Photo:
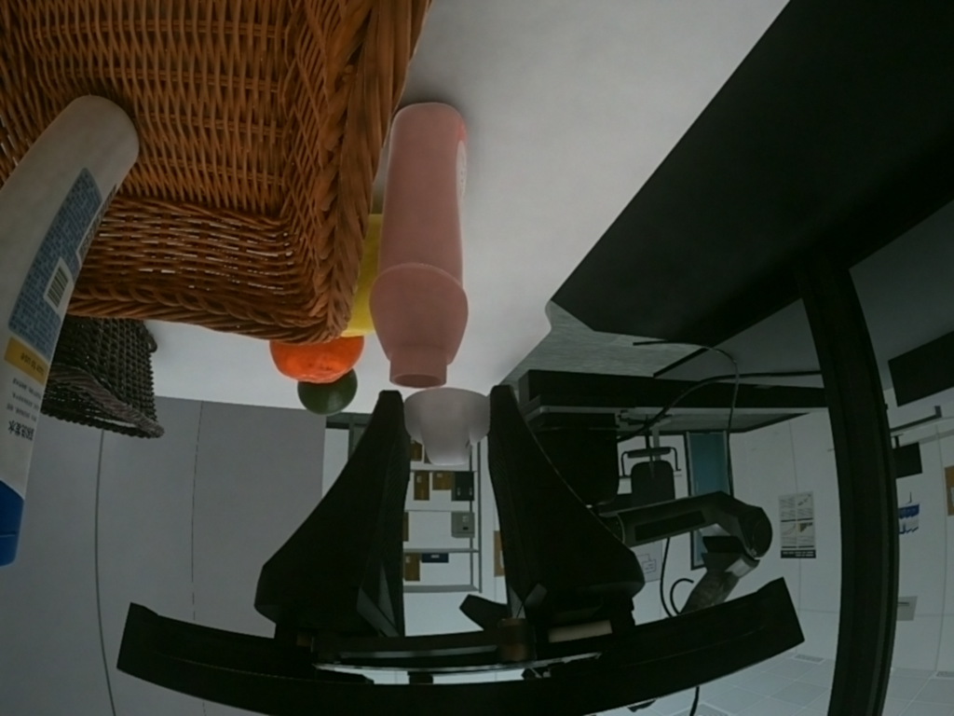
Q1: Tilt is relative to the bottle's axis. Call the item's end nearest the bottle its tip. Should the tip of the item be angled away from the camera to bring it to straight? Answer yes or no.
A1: no

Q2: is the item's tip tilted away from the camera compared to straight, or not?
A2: yes

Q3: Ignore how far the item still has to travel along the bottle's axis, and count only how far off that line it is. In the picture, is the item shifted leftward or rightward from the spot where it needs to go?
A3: It's shifted rightward.

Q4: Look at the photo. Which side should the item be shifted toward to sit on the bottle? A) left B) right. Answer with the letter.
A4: A

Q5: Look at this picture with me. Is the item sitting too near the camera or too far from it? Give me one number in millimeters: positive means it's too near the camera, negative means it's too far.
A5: +3.1 mm

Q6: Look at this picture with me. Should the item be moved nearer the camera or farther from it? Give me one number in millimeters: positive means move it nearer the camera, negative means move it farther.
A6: -3.1 mm
